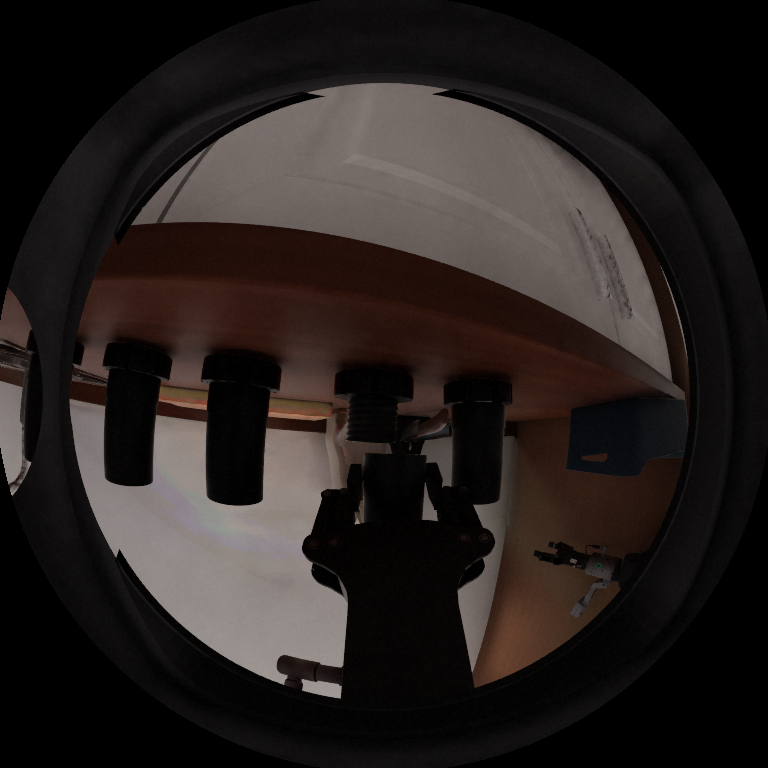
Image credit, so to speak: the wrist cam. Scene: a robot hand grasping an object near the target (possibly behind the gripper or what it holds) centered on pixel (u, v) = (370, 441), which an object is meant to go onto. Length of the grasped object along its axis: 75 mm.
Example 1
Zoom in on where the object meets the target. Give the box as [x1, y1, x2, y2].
[290, 380, 480, 570]
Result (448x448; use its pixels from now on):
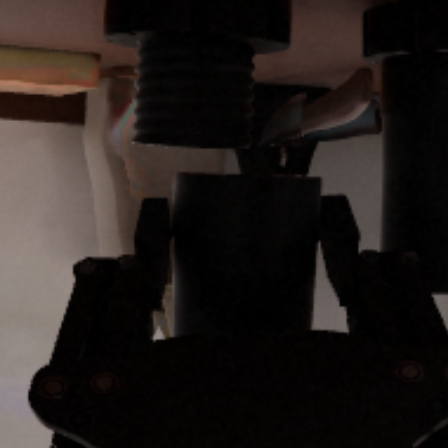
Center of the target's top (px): (190, 145)
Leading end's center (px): (248, 174)
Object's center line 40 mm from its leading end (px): (242, 308)
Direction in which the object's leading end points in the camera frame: [0.04, -0.97, 0.25]
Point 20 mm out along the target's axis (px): (188, 212)
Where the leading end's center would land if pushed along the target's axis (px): (249, 147)
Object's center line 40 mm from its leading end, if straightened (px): (242, 305)
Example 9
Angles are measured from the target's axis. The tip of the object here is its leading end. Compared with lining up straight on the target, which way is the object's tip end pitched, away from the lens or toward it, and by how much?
Away from the lens, 4°
